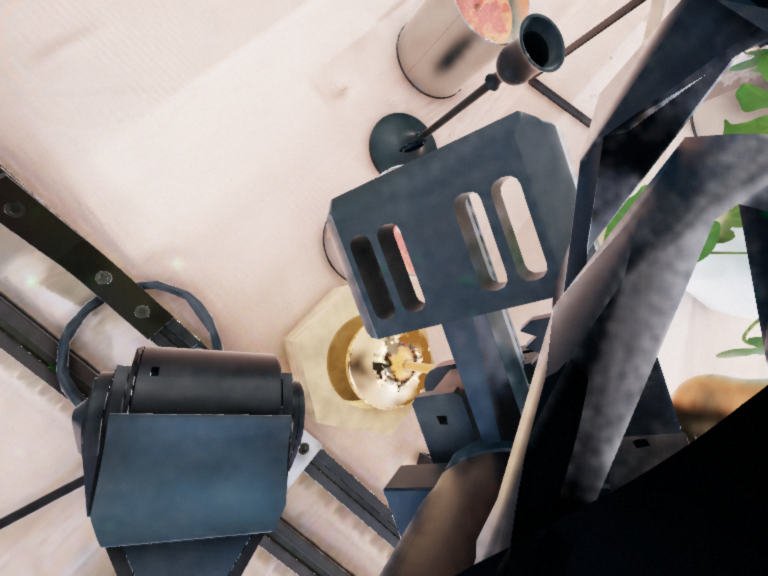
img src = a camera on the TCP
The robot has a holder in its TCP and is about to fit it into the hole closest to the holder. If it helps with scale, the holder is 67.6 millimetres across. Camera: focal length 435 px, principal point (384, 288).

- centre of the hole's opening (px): (372, 360)
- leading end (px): (388, 362)
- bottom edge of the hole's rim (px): (362, 408)
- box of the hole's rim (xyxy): [326, 313, 413, 408]
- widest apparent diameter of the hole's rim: 96 px
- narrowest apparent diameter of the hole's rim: 86 px
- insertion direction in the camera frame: [-0.41, 0.07, 0.91]
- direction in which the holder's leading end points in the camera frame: [-0.41, 0.08, 0.91]
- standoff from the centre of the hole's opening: 1 mm
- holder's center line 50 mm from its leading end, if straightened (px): (422, 369)
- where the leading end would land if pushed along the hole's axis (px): (388, 362)
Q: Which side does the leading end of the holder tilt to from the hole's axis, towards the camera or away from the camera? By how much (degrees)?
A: away, 0.5°
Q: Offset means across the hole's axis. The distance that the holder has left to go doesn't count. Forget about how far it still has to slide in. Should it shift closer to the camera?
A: Yes
